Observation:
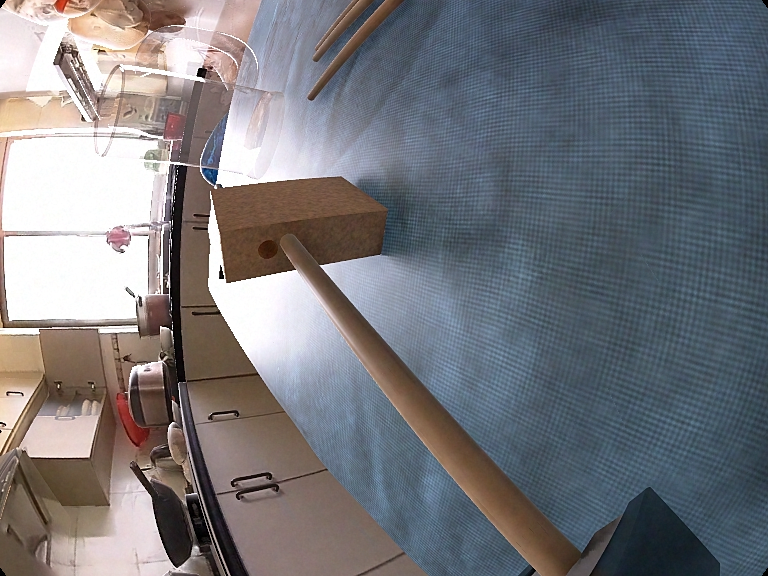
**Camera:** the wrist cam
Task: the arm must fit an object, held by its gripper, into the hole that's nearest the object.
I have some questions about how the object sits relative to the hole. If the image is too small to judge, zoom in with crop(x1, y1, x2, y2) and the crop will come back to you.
crop(200, 160, 330, 290)
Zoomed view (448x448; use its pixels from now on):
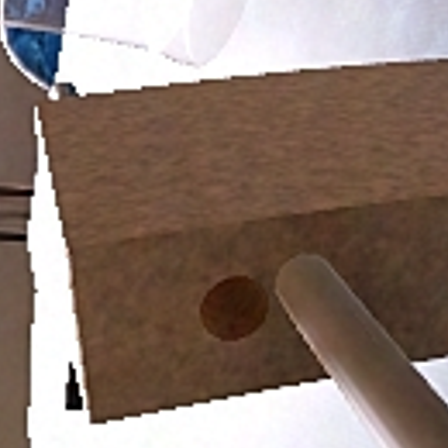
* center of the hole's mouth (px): (234, 308)
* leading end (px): (301, 278)
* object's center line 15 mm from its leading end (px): (367, 366)
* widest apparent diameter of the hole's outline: 72 px
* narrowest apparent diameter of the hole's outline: 61 px
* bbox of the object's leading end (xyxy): [273, 251, 328, 304]
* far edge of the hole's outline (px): (250, 335)
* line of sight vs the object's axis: 34°
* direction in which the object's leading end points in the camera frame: [-0.55, -0.55, 0.63]
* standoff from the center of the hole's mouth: 6.6 mm
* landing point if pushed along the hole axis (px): (280, 245)
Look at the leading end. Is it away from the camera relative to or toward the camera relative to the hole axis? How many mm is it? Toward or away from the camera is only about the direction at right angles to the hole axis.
toward, 3.3 mm
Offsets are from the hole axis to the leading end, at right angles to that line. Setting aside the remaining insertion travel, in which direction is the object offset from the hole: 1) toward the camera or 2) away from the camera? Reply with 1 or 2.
1
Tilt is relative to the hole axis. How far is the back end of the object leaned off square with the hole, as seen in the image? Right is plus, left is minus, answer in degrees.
2°
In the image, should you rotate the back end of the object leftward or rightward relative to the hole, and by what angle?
Leftward, 2°
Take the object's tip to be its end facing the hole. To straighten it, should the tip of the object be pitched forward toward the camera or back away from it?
The tip should be pitched back away from the camera.
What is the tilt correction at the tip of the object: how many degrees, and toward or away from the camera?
2° away from the camera
